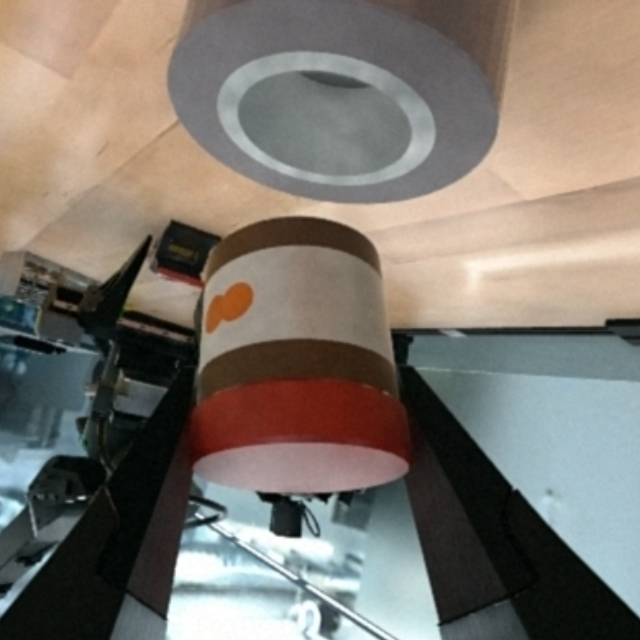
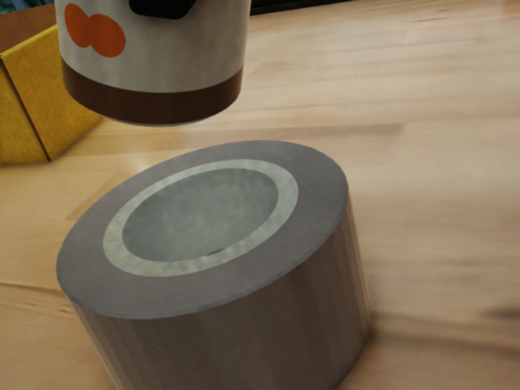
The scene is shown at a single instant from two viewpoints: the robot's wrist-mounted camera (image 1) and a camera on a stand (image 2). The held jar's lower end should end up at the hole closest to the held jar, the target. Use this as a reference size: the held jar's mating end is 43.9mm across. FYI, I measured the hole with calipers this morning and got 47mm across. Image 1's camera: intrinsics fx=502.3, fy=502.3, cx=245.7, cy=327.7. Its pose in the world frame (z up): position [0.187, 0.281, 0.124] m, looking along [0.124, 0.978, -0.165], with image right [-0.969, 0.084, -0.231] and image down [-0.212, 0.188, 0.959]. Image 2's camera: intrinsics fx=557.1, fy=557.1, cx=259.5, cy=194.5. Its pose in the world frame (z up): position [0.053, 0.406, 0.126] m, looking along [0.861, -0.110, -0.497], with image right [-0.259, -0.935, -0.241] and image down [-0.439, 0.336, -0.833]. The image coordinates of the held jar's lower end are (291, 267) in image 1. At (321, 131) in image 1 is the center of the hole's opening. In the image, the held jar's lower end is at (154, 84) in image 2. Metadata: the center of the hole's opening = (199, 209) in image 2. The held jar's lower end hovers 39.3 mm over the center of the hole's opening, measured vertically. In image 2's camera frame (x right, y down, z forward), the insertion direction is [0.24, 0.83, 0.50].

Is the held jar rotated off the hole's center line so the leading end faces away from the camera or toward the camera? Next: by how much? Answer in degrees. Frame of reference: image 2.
Away, 14.1 degrees

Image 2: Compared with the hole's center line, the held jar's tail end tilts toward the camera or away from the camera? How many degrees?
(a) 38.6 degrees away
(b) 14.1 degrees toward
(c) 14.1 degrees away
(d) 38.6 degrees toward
b

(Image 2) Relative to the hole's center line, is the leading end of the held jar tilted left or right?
Left

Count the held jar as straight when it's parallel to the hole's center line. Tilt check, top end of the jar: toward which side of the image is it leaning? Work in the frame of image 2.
Right

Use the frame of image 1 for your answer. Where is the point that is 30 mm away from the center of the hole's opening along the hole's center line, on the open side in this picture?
(298, 234)

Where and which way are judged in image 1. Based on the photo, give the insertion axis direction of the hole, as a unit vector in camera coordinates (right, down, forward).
[0.23, -0.96, 0.16]

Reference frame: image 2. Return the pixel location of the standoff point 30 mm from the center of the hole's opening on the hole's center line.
(166, 116)

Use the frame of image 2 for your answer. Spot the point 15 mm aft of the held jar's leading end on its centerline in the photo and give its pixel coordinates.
(155, 28)

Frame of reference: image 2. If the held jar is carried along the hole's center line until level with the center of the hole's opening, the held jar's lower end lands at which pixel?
(200, 210)

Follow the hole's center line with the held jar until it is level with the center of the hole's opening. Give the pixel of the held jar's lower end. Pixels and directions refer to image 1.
(323, 131)
